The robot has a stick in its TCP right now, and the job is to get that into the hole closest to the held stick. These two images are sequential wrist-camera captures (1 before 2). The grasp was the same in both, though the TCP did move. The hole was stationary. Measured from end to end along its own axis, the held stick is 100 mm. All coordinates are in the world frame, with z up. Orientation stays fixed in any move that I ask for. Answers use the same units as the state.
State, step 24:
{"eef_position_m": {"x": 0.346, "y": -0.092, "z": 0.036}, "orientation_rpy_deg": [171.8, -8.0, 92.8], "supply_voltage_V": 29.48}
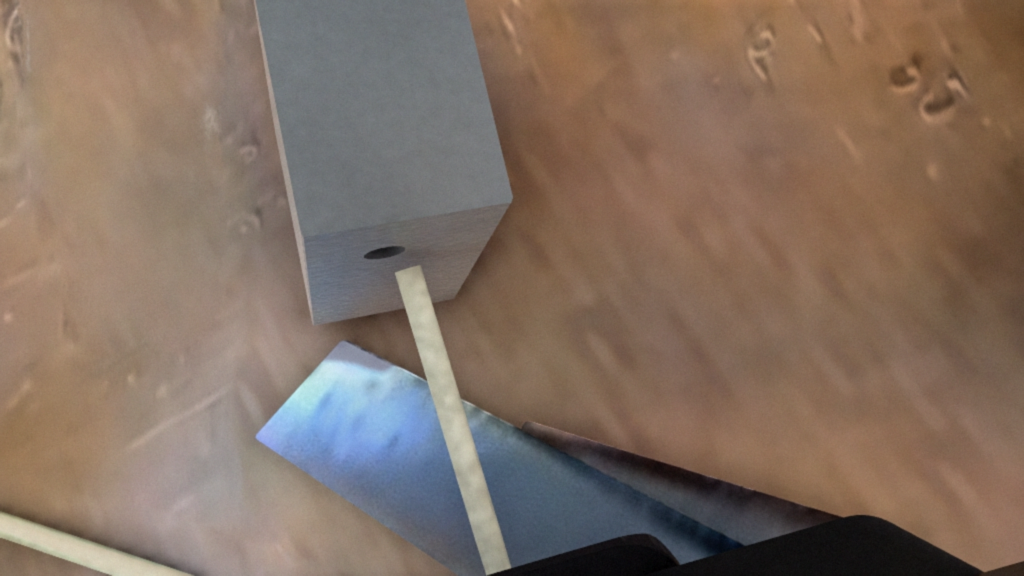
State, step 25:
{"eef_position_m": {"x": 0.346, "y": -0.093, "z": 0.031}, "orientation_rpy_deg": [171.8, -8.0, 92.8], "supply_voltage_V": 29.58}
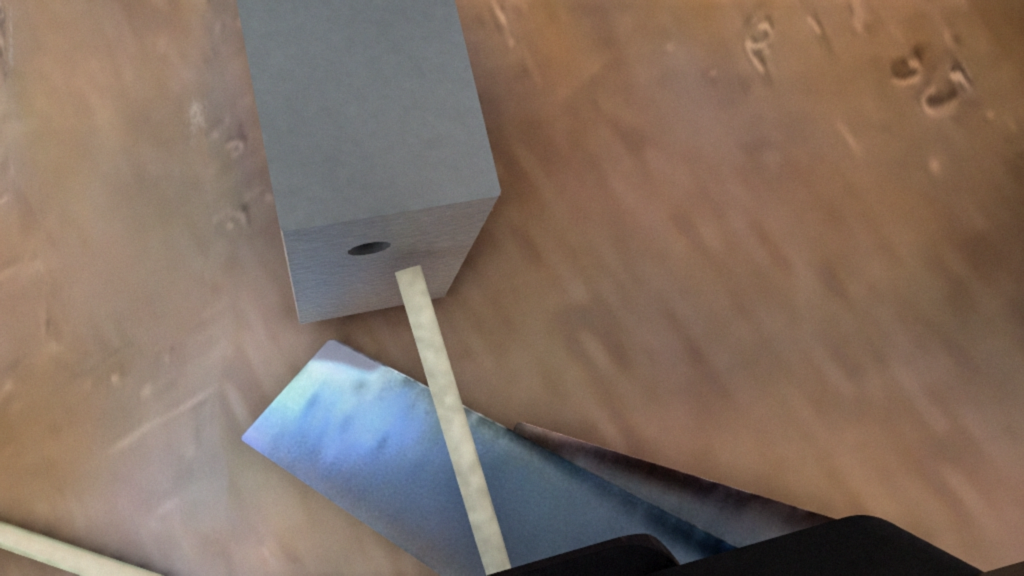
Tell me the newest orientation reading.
[171.8, -8.0, 92.8]

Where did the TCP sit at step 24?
{"x": 0.346, "y": -0.092, "z": 0.036}
